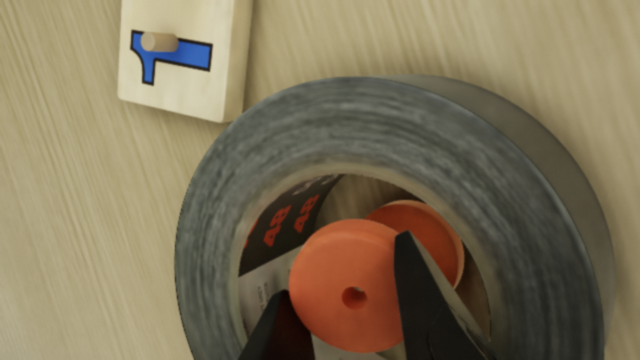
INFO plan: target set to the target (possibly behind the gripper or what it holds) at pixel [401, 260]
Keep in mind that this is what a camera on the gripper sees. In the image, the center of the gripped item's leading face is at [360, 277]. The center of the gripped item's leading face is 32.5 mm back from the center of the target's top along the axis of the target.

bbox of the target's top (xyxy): [350, 205, 456, 314]
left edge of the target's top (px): [350, 252]
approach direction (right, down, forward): [0.47, -0.16, 0.87]
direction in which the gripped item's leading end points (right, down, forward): [0.25, -0.33, 0.91]
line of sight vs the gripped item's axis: 31 degrees
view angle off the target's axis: 27 degrees
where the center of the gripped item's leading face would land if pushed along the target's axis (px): [401, 248]
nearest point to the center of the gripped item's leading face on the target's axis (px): [360, 292]
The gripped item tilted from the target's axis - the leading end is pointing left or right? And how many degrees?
left, 13 degrees
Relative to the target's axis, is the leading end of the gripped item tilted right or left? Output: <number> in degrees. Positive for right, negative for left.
-13
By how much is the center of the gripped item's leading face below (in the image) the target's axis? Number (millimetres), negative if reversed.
-4
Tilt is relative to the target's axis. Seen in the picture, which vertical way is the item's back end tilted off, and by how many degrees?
Down, 9°
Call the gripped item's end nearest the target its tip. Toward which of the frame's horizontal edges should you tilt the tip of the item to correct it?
Toward the bottom edge
